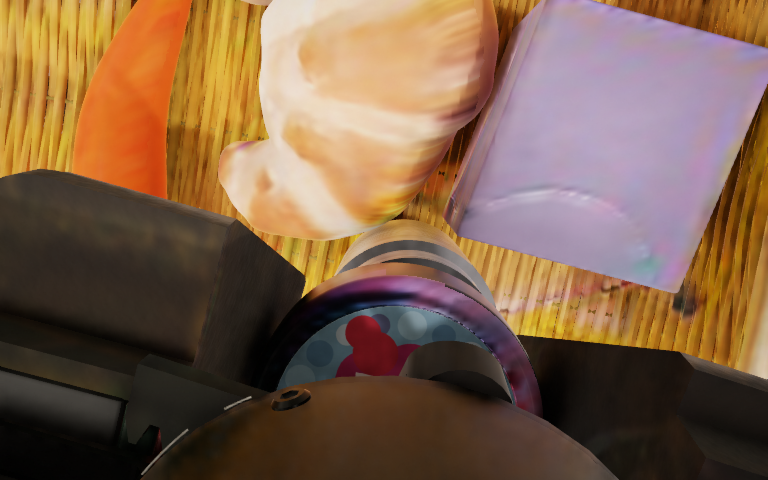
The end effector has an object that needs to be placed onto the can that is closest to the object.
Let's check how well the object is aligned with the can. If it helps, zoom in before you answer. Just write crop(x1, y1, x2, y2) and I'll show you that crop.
crop(130, 80, 530, 480)
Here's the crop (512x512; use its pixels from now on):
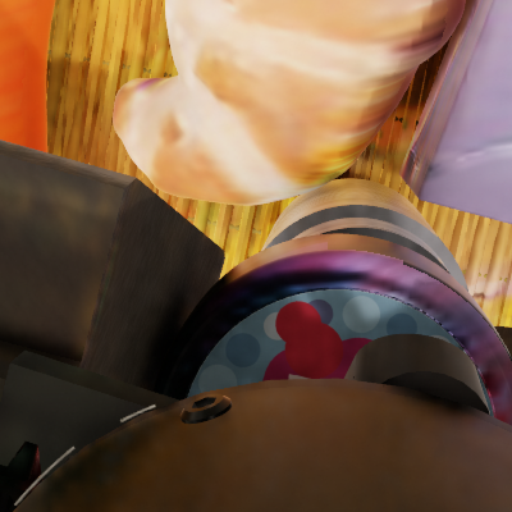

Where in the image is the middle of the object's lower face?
(337, 402)

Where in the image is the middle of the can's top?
(357, 338)

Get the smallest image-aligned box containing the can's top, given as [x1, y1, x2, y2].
[246, 228, 469, 446]

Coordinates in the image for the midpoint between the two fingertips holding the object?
(348, 310)

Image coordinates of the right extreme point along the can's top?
(471, 332)

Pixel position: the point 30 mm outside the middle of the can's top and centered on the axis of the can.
(363, 392)

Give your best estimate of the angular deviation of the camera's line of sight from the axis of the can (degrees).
15

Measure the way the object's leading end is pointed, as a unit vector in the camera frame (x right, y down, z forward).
[0.01, -0.10, 0.99]

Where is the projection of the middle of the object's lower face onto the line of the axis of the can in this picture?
(363, 394)

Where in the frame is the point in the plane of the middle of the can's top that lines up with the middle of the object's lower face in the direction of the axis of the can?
(336, 345)

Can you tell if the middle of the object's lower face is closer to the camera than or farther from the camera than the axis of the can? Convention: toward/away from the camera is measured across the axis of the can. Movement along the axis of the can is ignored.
Farther

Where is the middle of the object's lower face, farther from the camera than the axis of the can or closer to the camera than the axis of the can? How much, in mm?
1.0 mm farther

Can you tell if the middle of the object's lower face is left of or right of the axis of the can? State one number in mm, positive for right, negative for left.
-3.8

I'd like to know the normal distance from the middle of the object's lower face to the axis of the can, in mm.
3.9

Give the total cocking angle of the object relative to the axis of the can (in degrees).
1
